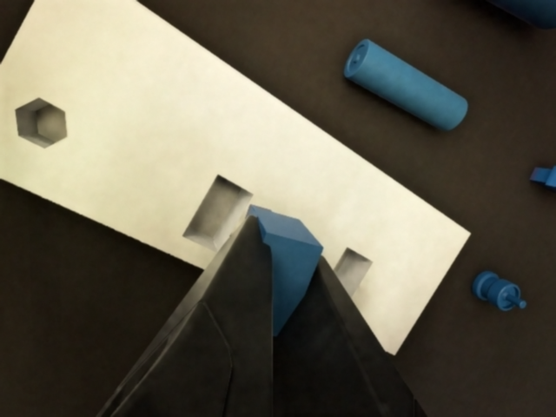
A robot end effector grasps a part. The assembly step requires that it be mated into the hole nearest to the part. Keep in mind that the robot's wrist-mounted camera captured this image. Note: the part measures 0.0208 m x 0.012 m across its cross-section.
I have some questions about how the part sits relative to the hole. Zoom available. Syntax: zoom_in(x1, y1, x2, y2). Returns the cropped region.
zoom_in(150, 110, 340, 300)
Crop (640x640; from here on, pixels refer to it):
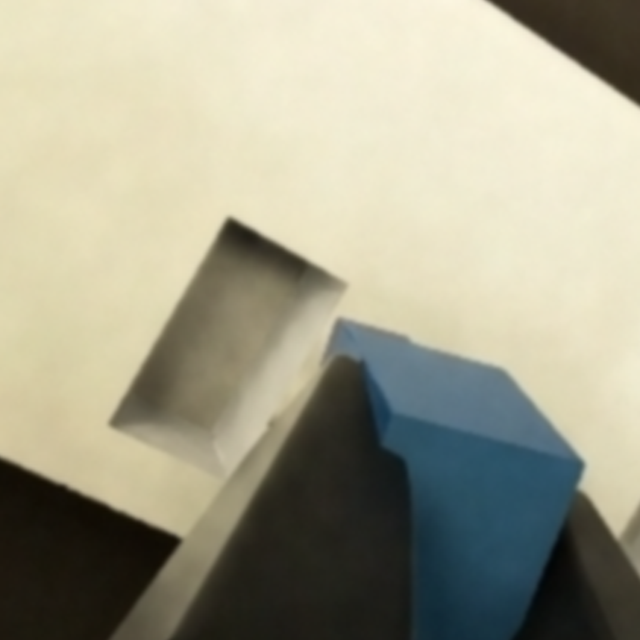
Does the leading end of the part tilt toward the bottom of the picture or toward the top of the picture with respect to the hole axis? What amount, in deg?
4 degrees up
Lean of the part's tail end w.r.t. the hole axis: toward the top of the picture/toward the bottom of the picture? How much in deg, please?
4 degrees down
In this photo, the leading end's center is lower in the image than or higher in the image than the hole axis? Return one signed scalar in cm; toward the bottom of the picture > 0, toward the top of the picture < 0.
0.13
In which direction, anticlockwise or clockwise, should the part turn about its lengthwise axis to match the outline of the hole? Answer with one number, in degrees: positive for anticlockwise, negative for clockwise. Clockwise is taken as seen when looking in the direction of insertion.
-13
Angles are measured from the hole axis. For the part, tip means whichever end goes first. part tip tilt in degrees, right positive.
4
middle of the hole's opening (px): (230, 353)
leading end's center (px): (350, 427)
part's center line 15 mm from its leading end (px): (388, 512)
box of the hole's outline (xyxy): [107, 215, 349, 484]
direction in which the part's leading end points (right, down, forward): [-0.23, -0.30, 0.93]
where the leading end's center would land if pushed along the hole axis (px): (301, 362)
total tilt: 5 degrees
